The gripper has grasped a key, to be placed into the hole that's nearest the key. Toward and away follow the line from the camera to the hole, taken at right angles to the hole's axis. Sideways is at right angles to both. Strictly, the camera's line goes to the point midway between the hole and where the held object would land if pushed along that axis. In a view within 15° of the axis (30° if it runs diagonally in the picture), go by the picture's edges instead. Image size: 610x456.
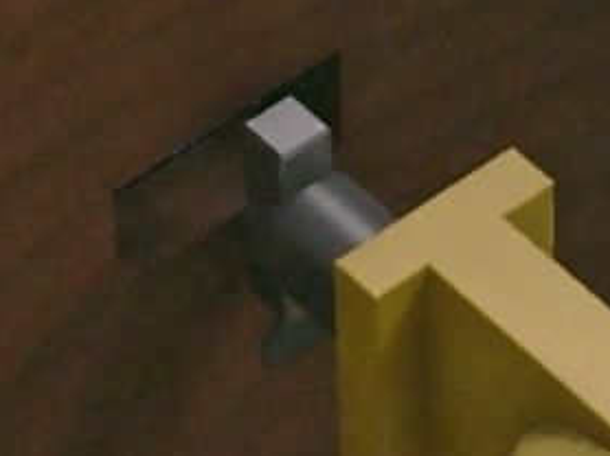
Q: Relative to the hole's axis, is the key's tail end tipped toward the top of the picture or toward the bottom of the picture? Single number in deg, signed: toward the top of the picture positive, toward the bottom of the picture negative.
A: 0

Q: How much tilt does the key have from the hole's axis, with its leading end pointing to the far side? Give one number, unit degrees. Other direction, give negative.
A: +1

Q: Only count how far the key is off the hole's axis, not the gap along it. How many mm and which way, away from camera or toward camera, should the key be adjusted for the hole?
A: 3 mm toward the camera.

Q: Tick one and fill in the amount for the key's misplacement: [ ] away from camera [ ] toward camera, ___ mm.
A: Away from camera, 3 mm

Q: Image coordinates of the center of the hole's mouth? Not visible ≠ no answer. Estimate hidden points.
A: (227, 168)

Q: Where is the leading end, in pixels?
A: (269, 192)

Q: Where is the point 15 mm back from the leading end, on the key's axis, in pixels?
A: (426, 333)

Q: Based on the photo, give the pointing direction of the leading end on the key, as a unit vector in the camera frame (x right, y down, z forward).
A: [-0.58, -0.58, 0.57]

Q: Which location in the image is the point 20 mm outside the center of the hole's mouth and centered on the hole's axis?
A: (438, 359)

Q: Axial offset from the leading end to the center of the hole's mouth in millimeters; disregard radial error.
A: 2 mm

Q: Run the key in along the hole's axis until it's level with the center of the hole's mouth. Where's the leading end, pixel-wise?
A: (251, 176)

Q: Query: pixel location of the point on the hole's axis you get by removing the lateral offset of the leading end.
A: (246, 184)
